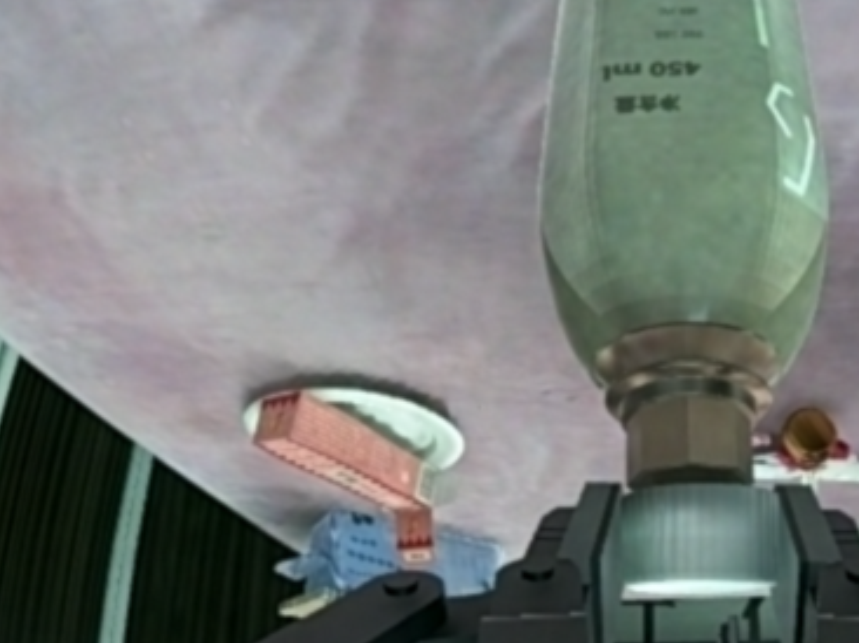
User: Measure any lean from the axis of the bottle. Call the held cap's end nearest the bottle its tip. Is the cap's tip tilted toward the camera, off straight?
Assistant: Yes.

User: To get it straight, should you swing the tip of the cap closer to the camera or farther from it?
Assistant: farther

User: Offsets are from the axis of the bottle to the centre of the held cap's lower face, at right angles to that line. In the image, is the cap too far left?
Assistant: No
